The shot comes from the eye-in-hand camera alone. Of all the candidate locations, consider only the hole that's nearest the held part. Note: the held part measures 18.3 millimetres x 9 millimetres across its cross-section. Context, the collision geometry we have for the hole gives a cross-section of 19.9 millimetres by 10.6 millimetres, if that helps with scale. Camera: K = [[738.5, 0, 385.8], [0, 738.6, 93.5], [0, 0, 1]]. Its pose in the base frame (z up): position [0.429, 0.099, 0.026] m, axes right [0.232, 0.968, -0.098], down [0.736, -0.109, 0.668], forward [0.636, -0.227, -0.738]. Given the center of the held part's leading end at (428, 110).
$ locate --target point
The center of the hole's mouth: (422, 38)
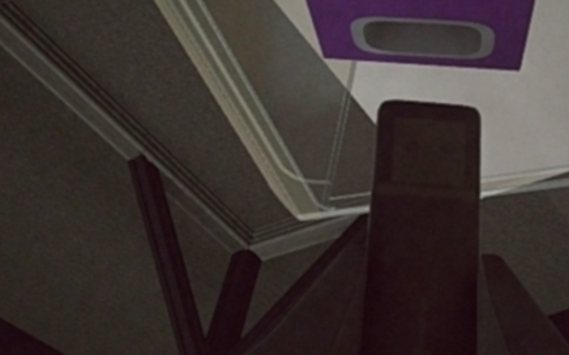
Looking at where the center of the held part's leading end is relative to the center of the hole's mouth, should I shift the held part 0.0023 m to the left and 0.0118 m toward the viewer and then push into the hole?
Not yet. Swing the held part's tail end 2 deg to the left and 4 deg away from the viewer, pivoting on its leading end. Roll it 7 deg anticlockwise, as seen from its tail end. Then make that move, and slide it straight in.
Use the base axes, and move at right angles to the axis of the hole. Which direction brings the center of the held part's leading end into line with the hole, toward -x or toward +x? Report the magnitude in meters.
-x, 0.0111 m
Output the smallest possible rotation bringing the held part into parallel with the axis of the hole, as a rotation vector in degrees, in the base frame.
[3, 3, -1]
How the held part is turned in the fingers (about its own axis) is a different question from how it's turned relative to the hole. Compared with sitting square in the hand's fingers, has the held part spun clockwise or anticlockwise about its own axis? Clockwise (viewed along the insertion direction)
clockwise
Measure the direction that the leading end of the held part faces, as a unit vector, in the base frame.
[-0.33, 0.05, -0.94]
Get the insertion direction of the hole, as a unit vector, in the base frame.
[-0.38, 0.11, -0.92]
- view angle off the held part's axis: 63 deg
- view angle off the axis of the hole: 61 deg
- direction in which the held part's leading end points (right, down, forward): [0.07, -0.88, 0.47]
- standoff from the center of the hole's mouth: 0.0079 m
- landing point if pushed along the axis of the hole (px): (432, 71)
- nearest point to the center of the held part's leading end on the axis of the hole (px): (417, 80)
